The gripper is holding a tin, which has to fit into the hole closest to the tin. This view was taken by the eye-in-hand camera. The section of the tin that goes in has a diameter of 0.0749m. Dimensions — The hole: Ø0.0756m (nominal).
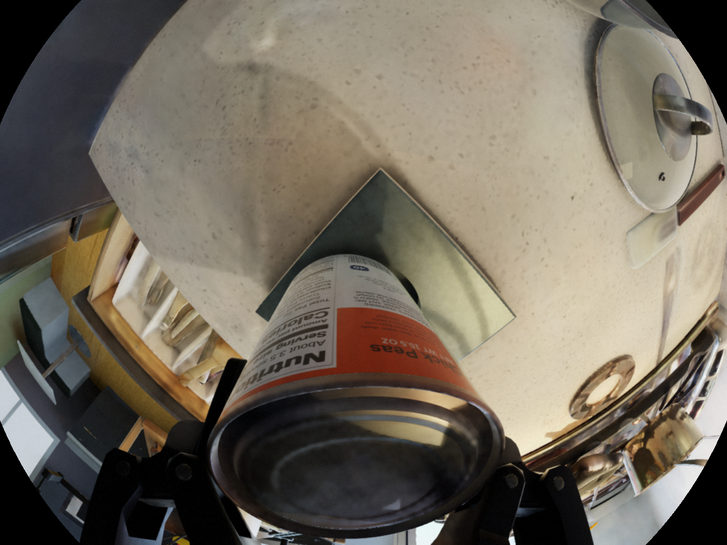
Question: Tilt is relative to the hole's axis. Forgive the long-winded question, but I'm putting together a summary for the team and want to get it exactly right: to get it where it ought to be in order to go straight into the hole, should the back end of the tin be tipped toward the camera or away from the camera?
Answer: Away
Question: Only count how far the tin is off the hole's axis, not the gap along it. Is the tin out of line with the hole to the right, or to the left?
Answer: left
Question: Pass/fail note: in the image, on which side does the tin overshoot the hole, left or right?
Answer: Left
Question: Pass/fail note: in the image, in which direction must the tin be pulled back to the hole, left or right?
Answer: Right
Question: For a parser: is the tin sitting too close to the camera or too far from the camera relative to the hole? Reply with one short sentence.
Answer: It is too close to the camera.
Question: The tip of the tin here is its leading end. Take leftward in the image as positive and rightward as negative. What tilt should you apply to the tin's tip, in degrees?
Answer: -7°
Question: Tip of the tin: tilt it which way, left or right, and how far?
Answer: 7° to the right
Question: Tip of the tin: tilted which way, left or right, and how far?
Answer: 7° to the left
